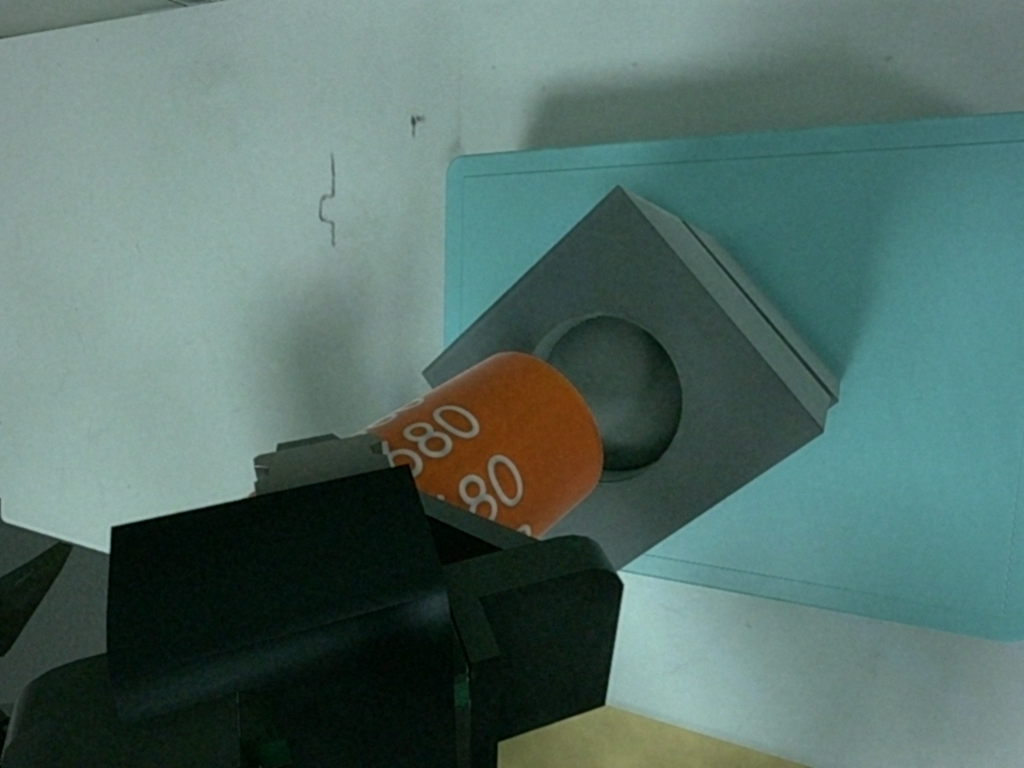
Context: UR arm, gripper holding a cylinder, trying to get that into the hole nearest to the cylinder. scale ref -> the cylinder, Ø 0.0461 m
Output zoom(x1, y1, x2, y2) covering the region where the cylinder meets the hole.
zoom(300, 200, 750, 650)
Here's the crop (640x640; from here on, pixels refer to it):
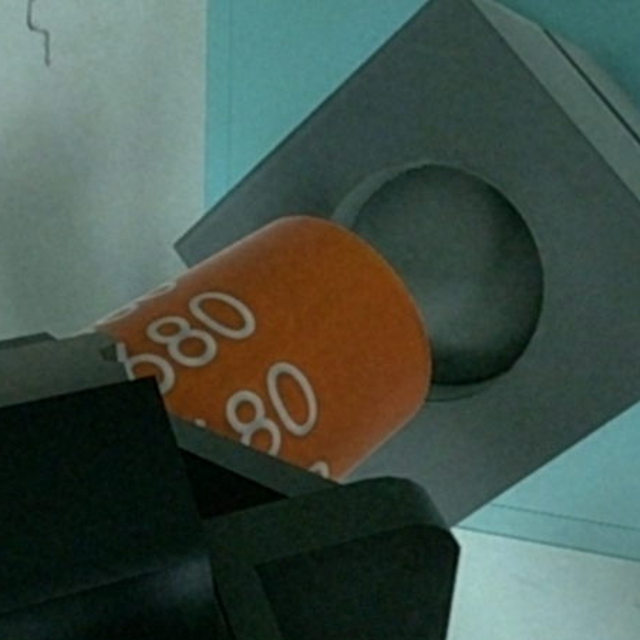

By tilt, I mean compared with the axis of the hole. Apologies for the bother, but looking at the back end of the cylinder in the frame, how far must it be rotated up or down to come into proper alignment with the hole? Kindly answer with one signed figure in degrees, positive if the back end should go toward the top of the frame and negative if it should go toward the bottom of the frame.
+11.7°

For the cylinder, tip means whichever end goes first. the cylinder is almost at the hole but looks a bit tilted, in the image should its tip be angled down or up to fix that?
its tip should be angled down.

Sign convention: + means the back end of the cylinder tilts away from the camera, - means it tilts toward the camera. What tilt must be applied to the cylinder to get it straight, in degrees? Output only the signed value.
-24.2

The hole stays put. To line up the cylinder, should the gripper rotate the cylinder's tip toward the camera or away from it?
Rotate the tip 24.2° away from the camera.

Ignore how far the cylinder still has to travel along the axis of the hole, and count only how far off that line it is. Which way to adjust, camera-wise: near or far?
Near.

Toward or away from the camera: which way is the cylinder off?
Away from the camera
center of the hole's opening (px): (423, 282)
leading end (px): (333, 325)
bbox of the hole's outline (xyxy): [316, 163, 542, 400]
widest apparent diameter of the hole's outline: 239 px
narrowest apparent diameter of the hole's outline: 224 px
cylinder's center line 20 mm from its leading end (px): (263, 374)
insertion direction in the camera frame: [0.43, -0.09, 0.90]
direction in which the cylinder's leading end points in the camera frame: [0.65, -0.40, 0.64]
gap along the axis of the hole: 27.6 mm
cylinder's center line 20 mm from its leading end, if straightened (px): (287, 342)
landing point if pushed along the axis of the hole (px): (383, 306)
